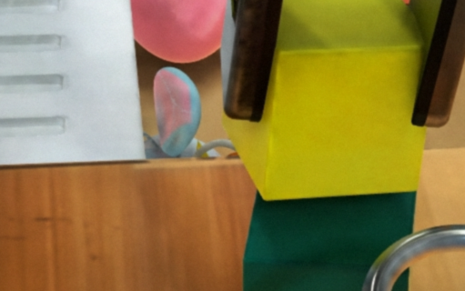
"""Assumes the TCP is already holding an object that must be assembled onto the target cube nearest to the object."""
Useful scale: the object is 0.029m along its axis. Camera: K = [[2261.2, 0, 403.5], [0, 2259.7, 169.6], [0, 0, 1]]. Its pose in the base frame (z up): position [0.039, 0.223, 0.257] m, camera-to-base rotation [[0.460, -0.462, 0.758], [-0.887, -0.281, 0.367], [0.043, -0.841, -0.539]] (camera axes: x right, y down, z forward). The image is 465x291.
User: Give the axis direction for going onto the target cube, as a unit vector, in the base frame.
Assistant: [0.00, 0.00, -1.00]
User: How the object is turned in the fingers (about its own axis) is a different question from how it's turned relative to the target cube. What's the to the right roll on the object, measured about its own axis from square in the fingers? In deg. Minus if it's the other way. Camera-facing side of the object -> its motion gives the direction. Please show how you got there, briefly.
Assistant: Across its leading end, its midline runs from (241, 162) to (393, 153)
Square in the fingers, that would run from (238, 154) to (396, 161)
So it's rolled about 12° to the right
Final answer: 12
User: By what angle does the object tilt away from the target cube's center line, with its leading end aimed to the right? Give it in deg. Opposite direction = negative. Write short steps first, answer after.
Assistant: Leading end at (318, 158)
20 mm back along its center line: (329, 59)
If it were straight, that would be at (320, 62)
The difference has a component of 8.9 px to the right
At about 5.66 px/mm, that's 8.9 / 5.66 = 1.6 mm
Its rear end leans asin(1.6 / 20) = 5° that way, so its leading end points to the left
Final answer: -5
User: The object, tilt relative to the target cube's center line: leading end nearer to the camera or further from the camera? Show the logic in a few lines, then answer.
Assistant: Leading end at (318, 158)
20 mm back along its center line: (329, 59)
If it were straight, that would be at (320, 62)
The difference has a component of 4.1 px further from the camera
At about 2.82 px/mm, that's 4.1 / 2.82 = 1.5 mm
Its rear end leans asin(1.5 / 20) = 4° that way, so its leading end points nearer to the camera
Final answer: Nearer
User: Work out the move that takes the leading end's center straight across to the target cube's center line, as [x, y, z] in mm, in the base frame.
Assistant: [-5.8, -6.4, 0.0]
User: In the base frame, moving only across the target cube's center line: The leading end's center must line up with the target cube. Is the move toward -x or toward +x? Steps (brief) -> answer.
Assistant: Move to the right ≈ 2.9 mm, along [0.47, -0.88, 0.00]
Move further from the camera ≈ -8.1 mm, along [0.88, 0.47, 0.00]
x: 2.9 × 0.47 + -8.1 × 0.88 = -5.8 mm
Final answer: -x
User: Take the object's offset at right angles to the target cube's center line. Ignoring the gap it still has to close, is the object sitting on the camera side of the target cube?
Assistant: No
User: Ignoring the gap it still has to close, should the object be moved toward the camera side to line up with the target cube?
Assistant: Yes
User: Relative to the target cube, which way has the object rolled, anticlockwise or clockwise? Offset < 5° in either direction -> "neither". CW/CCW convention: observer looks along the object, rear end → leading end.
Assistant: Anticlockwise
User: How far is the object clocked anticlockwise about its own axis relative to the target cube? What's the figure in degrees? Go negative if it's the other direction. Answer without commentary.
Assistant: 22
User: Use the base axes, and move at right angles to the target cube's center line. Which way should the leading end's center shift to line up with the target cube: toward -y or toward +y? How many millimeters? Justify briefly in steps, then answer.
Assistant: Move to the right ≈ 2.9 mm, along [0.47, -0.88, 0.00]
Move further from the camera ≈ -8.1 mm, along [0.88, 0.47, 0.00]
y: 2.9 × -0.88 + -8.1 × 0.47 = -6.4 mm
Final answer: 6.4 mm -y
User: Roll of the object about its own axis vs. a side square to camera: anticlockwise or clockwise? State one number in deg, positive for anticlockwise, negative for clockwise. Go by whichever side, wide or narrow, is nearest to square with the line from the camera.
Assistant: 20
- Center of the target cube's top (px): (332, 218)
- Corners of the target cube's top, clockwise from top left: (259, 169), (418, 179), (410, 270), (241, 259)
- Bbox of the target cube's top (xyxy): [241, 169, 418, 270]
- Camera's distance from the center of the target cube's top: 40.8 cm
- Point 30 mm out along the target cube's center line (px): (336, 74)
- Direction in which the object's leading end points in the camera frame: [-0.12, 0.87, 0.47]
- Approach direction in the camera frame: [-0.04, 0.84, 0.54]
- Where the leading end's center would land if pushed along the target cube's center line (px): (317, 193)
